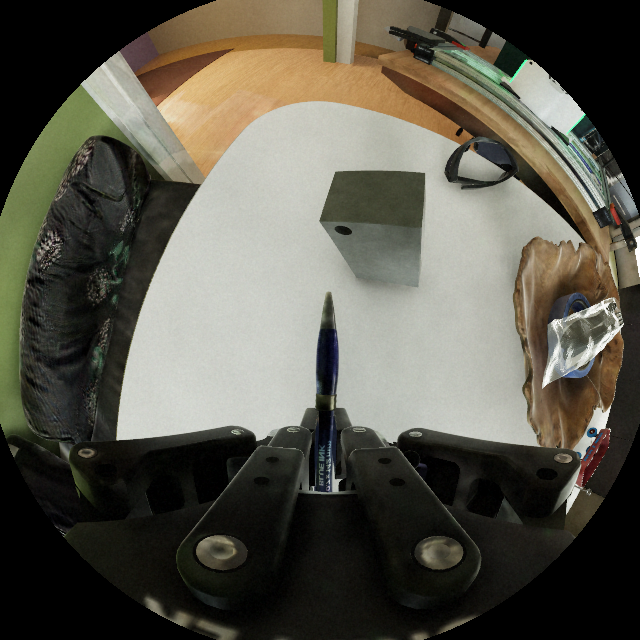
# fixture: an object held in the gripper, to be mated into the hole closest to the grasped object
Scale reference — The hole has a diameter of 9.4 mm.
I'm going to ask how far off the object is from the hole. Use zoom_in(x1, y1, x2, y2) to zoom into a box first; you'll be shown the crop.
zoom_in(260, 180, 430, 350)
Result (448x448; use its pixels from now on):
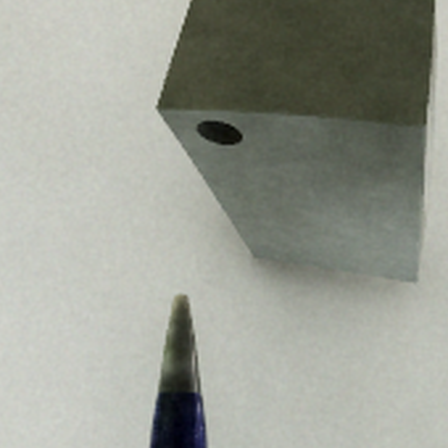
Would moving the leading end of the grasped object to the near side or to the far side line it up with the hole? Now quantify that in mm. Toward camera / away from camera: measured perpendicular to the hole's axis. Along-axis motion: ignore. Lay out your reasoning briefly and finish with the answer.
Leading end at (181, 295), hole at (219, 133)
Gap along the axis ≈ 33.0 mm
Pushed straight in, it lands at (219, 147)
Its miss has a component of 13.5 px to the far side
Scale that way ≈ 2.27 px/mm
Offset = 13.5 / 2.27 = 5.9 mm
Final answer: near side, 5.9 mm
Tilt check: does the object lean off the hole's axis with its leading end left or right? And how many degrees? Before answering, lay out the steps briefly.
Leading end at (181, 295)
20 mm back along its center line: (179, 398)
If it were straight, that would be at (154, 395)
The difference has a component of 24.5 px right
At about 5.29 px/mm, that's 24.5 / 5.29 = 4.6 mm
Its rear end leans asin(4.6 / 20) = 13° that way, so its leading end points left
Final answer: left, 13°
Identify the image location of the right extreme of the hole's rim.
(242, 139)
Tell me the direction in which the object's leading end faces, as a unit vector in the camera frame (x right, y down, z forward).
[0.02, -0.99, 0.11]
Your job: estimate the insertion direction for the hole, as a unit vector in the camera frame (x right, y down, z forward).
[0.25, -0.96, 0.10]
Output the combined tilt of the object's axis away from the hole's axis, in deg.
13°
